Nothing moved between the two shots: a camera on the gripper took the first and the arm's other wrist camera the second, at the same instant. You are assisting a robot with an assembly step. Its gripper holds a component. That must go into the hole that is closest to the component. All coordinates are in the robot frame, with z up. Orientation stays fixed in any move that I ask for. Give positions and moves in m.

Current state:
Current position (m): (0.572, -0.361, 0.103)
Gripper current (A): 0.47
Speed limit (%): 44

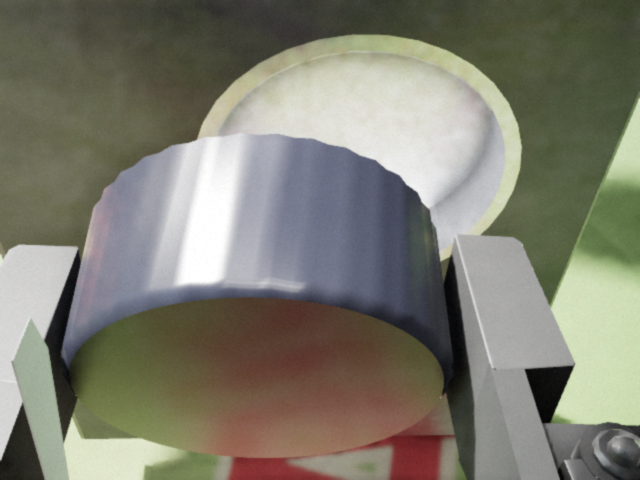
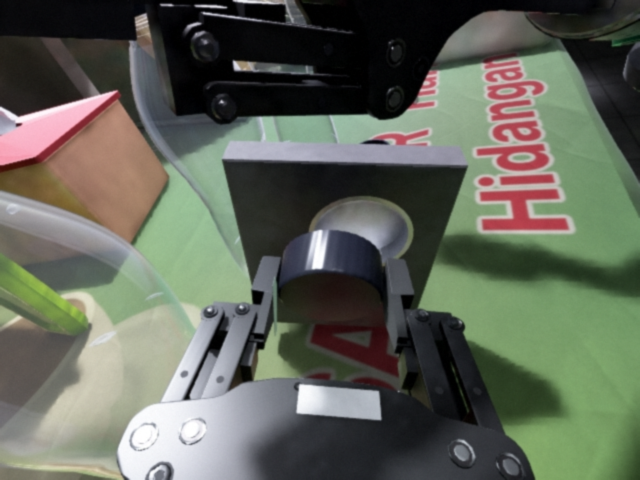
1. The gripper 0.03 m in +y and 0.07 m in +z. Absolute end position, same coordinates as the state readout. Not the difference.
(0.572, -0.331, 0.173)
